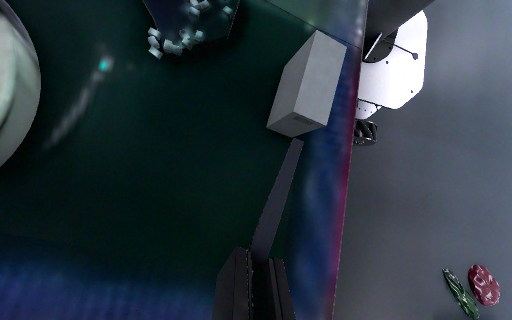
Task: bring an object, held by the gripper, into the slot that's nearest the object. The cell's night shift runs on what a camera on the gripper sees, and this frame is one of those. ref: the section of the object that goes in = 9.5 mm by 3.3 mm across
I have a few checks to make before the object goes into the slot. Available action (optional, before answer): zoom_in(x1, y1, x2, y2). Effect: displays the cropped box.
zoom_in(240, 110, 350, 220)
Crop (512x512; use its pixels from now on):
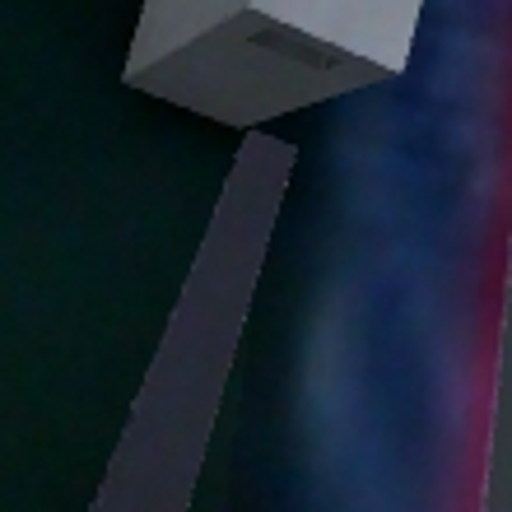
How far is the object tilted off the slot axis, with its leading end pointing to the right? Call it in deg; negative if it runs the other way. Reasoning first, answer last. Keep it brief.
Leading end at (272, 139)
50 mm back along its center line: (143, 490)
If it were straight, that would be at (171, 501)
The difference has a component of 30.3 px to the left
At about 7.82 px/mm, that's 30.3 / 7.82 = 3.9 mm
Its back end leans asin(3.9 / 50) = 4° that way, so its leading end points to the right
Answer: 4
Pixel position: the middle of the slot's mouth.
(295, 50)
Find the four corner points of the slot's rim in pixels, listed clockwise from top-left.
(245, 39), (267, 27), (346, 62), (322, 71)
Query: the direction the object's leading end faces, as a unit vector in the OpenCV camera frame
[0.36, -0.93, 0.11]
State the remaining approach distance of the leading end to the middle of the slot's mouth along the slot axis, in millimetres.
11.7 mm
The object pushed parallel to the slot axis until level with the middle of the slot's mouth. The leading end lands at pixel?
(294, 59)
